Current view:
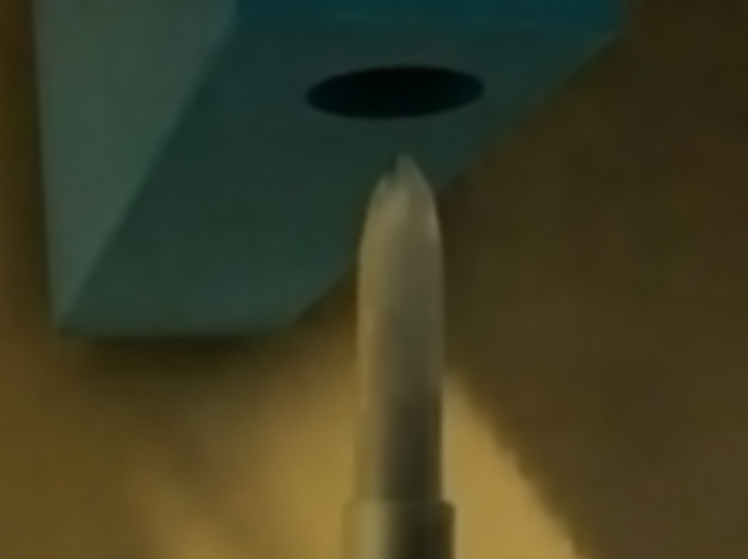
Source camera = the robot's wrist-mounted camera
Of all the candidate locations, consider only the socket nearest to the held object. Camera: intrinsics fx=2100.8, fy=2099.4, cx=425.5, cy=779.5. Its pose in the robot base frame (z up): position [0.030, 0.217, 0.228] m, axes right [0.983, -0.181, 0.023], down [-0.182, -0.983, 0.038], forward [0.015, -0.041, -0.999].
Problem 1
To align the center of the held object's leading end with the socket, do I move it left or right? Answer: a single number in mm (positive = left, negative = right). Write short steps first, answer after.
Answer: Leading end at (402, 155), socket at (395, 93)
Gap along the axis ≈ 5.2 mm
Pushed straight in, it lands at (397, 73)
Its miss has a component of 3.8 px right
Scale that way ≈ 15.39 px/mm
Offset = 3.8 / 15.39 = 0.2 mm
So: +0.2
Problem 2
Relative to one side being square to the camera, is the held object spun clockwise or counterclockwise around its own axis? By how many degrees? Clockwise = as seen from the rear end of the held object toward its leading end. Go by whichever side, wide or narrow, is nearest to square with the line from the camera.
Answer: clockwise, 16°
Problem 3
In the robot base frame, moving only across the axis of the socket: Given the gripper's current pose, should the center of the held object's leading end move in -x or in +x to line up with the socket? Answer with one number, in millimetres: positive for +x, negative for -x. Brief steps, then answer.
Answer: Move right ≈ -0.2 mm, along [0.99, -0.13, 0.02]
Move away from the camera ≈ 4.5 mm, along [0.02, 0.00, -1.00]
x: -0.2 × 0.99 + 4.5 × 0.02 = -0.1 mm
So: -0.1
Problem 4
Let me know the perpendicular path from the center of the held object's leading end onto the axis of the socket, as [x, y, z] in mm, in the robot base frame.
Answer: [-0.1, 0.0, -4.5]
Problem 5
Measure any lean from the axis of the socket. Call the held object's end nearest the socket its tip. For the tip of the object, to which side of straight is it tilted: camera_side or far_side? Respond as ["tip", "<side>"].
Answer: ["tip", "camera_side"]
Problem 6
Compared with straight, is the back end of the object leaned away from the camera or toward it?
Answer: Away from the camera
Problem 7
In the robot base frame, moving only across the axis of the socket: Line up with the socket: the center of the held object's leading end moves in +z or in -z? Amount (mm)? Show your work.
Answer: Move right ≈ -0.2 mm, along [0.99, -0.13, 0.02]
Move away from the camera ≈ 4.5 mm, along [0.02, 0.00, -1.00]
z: -0.2 × 0.02 + 4.5 × -1.0 = -4.5 mm
So: -z, 4.5 mm
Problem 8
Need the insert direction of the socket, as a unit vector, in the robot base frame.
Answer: [0.13, 0.99, 0.00]
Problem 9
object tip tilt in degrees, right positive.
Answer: 4
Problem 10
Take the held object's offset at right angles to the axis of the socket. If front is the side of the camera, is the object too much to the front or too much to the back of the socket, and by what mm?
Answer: Too much to the front, 4.5 mm.
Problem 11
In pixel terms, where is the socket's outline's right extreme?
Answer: (485, 88)
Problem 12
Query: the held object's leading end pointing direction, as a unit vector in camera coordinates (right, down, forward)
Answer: [0.01, -0.99, -0.11]
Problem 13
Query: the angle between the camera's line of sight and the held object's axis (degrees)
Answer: 80°
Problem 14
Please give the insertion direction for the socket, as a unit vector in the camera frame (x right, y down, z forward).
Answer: [-0.05, -1.00, -0.04]
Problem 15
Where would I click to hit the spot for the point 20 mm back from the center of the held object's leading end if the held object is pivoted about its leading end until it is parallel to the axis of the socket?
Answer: (419, 469)
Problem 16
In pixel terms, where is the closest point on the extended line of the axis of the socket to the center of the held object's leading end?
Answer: (399, 173)
